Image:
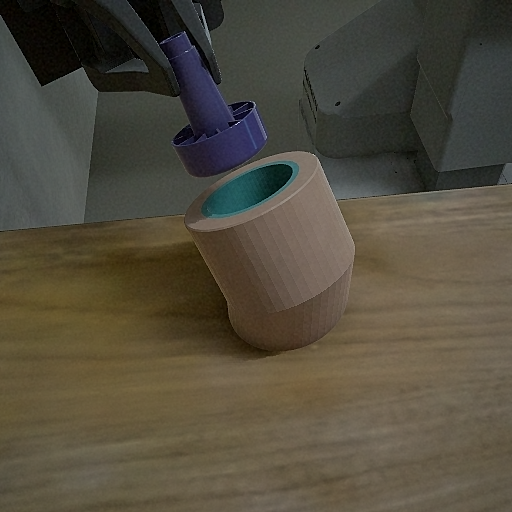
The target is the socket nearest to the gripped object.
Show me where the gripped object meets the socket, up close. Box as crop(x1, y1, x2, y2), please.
crop(110, 0, 400, 290)
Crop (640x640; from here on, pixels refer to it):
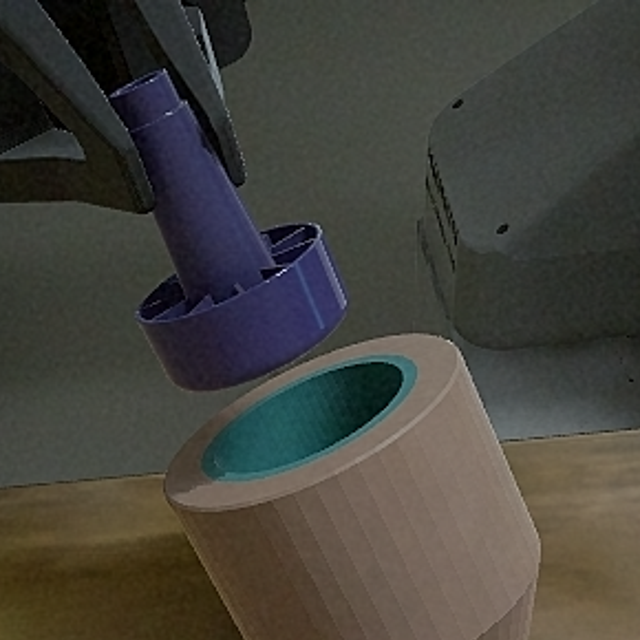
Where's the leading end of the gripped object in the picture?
(263, 347)
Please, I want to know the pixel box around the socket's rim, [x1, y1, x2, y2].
[215, 361, 403, 473]
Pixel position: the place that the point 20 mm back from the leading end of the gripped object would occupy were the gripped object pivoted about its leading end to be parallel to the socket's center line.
(214, 247)
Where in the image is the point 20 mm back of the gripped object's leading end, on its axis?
(215, 247)
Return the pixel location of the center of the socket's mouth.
(307, 415)
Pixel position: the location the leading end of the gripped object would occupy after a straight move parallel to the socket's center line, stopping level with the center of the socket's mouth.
(300, 423)
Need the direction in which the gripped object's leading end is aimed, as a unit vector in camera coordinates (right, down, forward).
[0.40, 0.80, 0.44]
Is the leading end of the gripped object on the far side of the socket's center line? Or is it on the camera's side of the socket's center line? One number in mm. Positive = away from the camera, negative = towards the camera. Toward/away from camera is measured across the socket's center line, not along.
-2.2
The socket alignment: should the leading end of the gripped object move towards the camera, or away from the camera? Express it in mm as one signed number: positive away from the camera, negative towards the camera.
2.2
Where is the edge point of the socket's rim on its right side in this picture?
(401, 369)
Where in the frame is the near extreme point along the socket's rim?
(324, 449)
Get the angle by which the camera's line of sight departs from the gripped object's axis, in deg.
73
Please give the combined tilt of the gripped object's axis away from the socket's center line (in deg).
1
